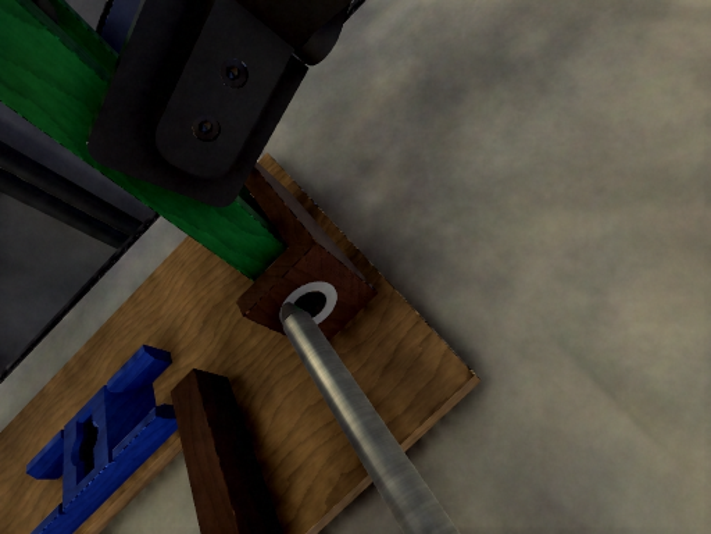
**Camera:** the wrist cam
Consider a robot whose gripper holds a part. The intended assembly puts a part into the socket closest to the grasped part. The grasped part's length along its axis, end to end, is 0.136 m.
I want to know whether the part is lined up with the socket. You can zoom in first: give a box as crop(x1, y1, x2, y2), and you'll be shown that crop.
crop(180, 240, 350, 410)
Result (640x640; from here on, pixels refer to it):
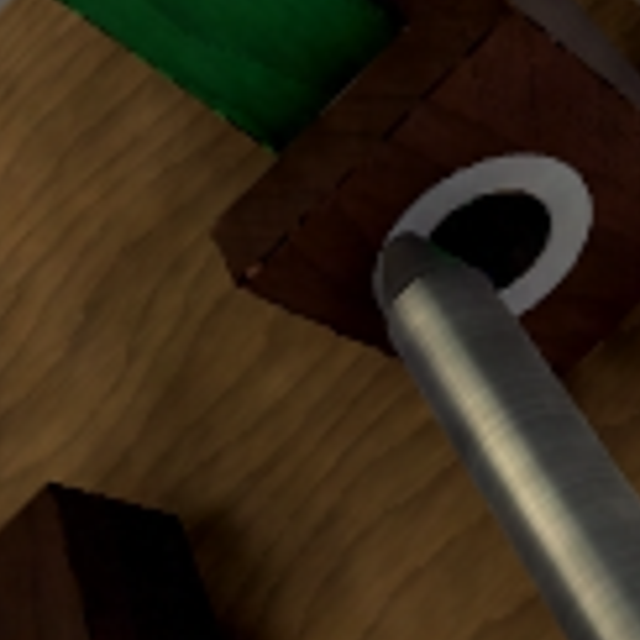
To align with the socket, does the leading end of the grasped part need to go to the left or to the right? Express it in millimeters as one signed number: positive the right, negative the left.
6.0
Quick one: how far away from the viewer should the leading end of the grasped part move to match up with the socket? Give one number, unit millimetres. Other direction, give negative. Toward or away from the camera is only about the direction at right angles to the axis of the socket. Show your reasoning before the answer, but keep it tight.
Leading end at (400, 247), socket at (485, 248)
Gap along the axis ≈ 1.6 mm
Pushed straight in, it lands at (392, 234)
Its miss has a component of 61.2 px toward the viewer
Scale that way ≈ 7.63 px/mm
Offset = 61.2 / 7.63 = 8.0 mm
Answer: 8.0
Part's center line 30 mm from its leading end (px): (574, 519)
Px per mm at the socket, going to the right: 11.4
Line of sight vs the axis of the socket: 50 degrees
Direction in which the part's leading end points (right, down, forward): [-0.52, -0.56, 0.64]
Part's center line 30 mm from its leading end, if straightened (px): (567, 523)
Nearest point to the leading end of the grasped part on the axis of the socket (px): (493, 260)
